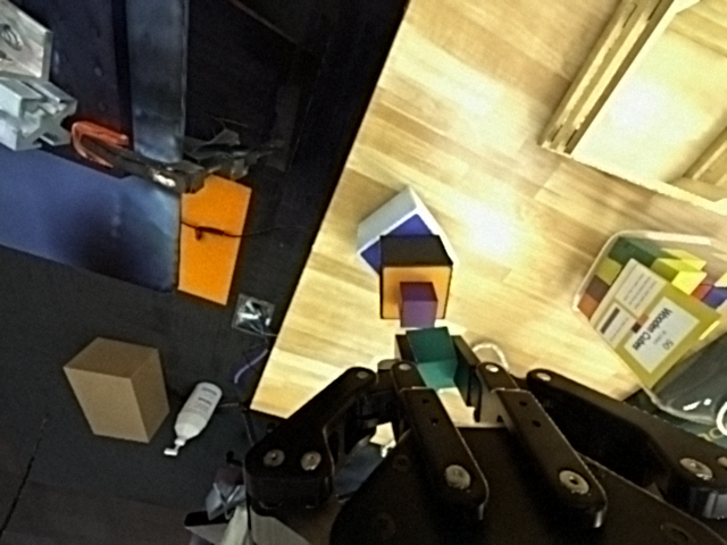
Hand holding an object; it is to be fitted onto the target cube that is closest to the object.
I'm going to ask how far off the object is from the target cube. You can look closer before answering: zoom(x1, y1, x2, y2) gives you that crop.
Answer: zoom(370, 270, 490, 390)
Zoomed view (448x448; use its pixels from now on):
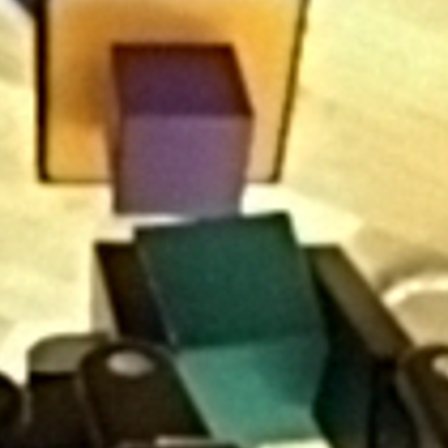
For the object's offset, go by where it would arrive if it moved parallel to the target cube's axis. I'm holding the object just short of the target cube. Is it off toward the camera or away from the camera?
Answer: It's off toward the camera.
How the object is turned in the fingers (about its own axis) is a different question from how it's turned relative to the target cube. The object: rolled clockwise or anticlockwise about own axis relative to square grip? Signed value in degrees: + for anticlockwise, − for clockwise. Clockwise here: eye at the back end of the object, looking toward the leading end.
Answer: 10.2
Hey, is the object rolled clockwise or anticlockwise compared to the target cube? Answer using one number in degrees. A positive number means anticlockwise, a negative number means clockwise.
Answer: 10.0
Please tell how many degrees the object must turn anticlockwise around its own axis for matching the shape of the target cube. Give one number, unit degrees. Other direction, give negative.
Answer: -10.0
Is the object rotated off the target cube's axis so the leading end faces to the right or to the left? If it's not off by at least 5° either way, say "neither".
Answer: neither
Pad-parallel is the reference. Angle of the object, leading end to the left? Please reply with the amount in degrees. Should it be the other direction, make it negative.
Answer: 0.0
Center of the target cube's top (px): x=183, y=170
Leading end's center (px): x=214, y=267
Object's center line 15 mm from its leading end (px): x=229, y=342
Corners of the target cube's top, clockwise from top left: x=119, y=115, x=260, y=117, x=242, y=221, x=111, y=219
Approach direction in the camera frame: [0.04, -0.53, 0.85]
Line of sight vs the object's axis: 49.4°
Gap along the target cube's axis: 27 mm
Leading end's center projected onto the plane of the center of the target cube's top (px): x=191, y=161
